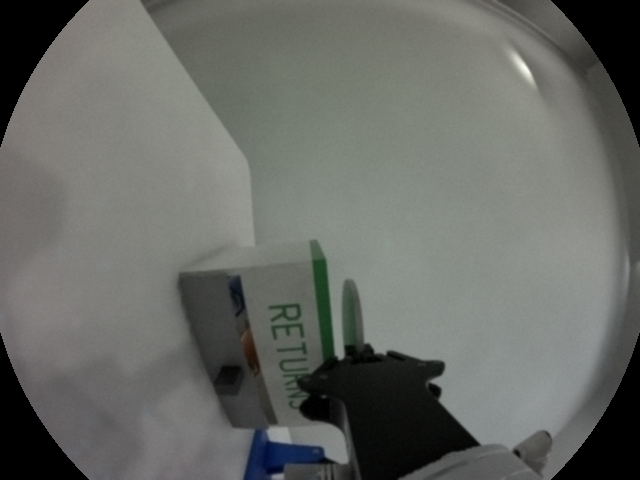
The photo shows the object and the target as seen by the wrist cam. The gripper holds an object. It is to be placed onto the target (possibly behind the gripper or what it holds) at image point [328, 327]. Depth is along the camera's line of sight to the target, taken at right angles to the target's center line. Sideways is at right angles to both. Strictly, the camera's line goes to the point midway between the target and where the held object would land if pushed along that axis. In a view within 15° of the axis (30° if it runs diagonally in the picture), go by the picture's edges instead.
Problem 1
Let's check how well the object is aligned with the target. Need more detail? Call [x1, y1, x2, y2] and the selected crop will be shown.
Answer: [150, 120, 510, 480]
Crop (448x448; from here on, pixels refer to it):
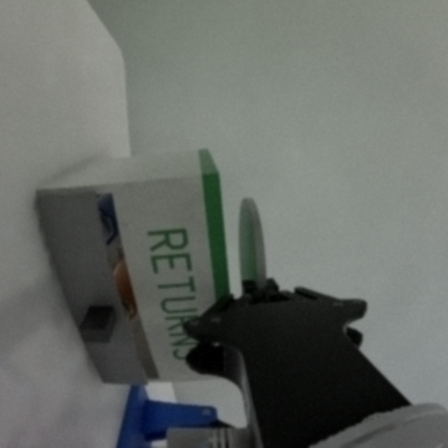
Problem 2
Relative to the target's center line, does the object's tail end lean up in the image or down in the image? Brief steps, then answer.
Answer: Leading end at (246, 262)
10 mm back along its center line: (258, 261)
If it were straight, that would be at (258, 260)
The difference has a component of 0.9 px down in the image
At about 1.22 px/mm, that's 0.9 / 1.22 = 0.7 mm
Its tail end leans asin(0.7 / 10) = 4° that way, so its leading end points up in the image
So: down
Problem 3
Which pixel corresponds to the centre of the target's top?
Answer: (222, 257)
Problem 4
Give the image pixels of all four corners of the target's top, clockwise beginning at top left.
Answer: (208, 148), (219, 172), (237, 377), (223, 296)
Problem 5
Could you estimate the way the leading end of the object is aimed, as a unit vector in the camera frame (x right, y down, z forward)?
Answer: [-1.00, 0.04, -0.02]
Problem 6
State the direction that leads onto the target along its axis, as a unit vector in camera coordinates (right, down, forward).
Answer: [-0.99, 0.10, -0.05]
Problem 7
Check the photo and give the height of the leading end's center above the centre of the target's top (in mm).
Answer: 17.8 mm
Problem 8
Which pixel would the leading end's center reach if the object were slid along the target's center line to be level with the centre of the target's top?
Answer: (223, 265)
